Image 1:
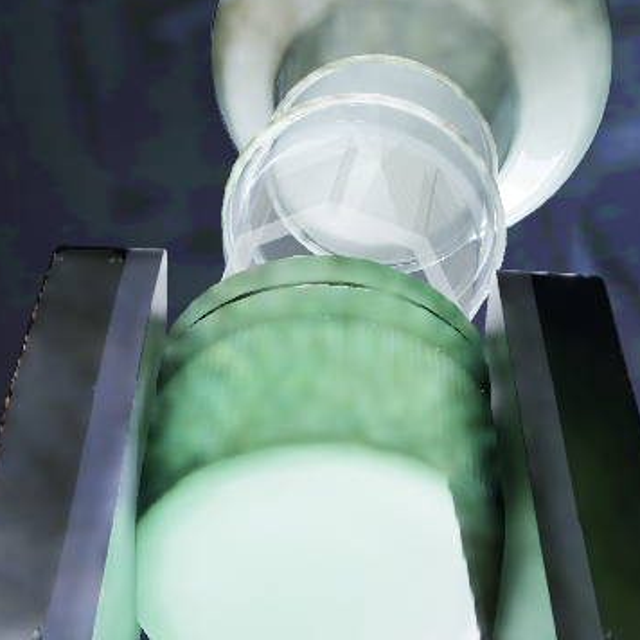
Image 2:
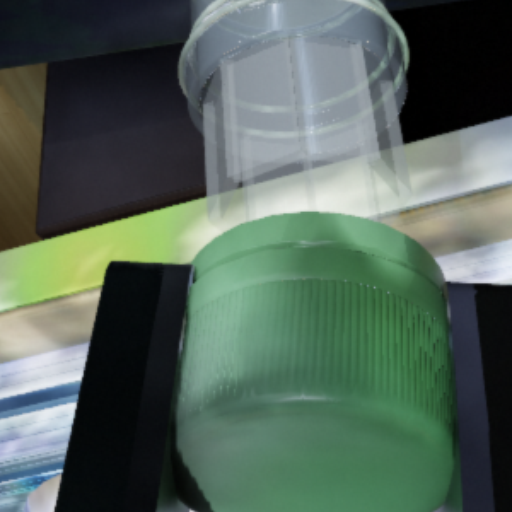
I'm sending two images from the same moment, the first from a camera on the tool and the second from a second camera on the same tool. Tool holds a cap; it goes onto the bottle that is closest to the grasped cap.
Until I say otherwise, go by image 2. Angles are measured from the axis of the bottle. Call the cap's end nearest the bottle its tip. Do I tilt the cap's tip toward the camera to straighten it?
Yes.
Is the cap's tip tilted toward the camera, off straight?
No.
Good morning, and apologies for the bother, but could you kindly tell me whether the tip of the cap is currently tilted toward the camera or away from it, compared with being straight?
Away
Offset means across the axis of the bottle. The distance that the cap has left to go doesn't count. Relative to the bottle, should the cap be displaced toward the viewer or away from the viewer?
Away from the viewer
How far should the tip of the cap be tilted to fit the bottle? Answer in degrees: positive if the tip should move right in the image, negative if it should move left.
-6°
